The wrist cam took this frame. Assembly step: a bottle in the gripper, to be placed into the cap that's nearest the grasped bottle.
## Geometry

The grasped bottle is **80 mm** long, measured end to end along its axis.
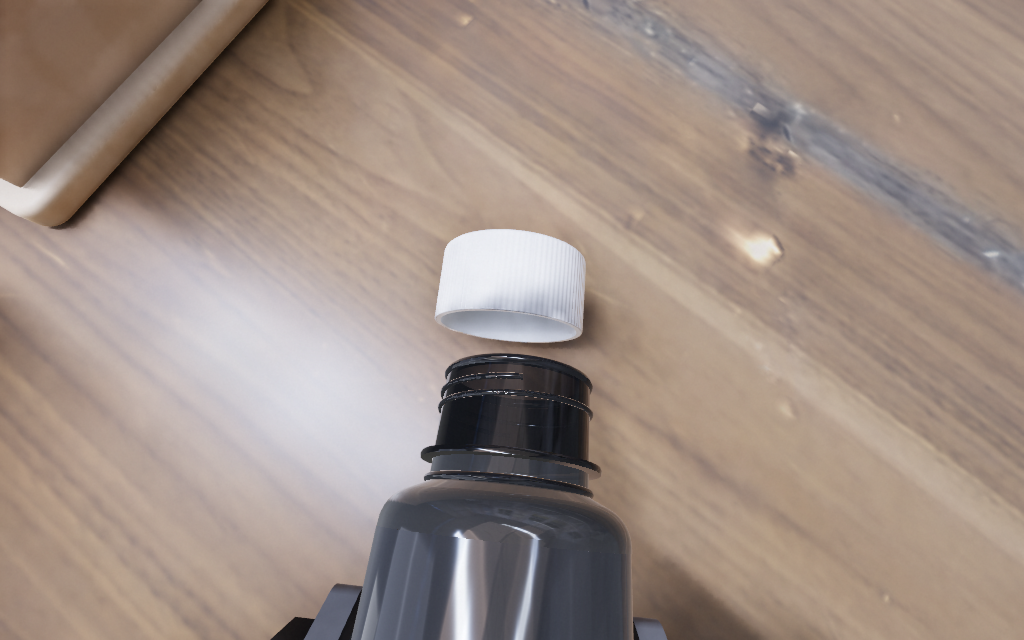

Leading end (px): (518, 379)
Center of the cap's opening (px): (508, 328)
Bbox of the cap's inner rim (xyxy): [441, 310, 576, 341]
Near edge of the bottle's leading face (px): (522, 351)
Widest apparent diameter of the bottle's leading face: 147 px
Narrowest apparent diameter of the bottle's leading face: 49 px
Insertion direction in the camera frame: [0.10, -0.97, 0.23]
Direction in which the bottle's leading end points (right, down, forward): [0.10, -0.88, 0.46]
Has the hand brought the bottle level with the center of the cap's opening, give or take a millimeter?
No
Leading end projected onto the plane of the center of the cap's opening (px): (523, 322)
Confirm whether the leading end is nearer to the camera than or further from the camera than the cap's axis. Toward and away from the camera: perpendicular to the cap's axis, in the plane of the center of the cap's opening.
Nearer
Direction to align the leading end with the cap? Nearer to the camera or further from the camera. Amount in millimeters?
Further, 8 mm
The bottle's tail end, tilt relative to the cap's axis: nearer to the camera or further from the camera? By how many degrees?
Nearer, 13.9 deg
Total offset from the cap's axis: 9 mm
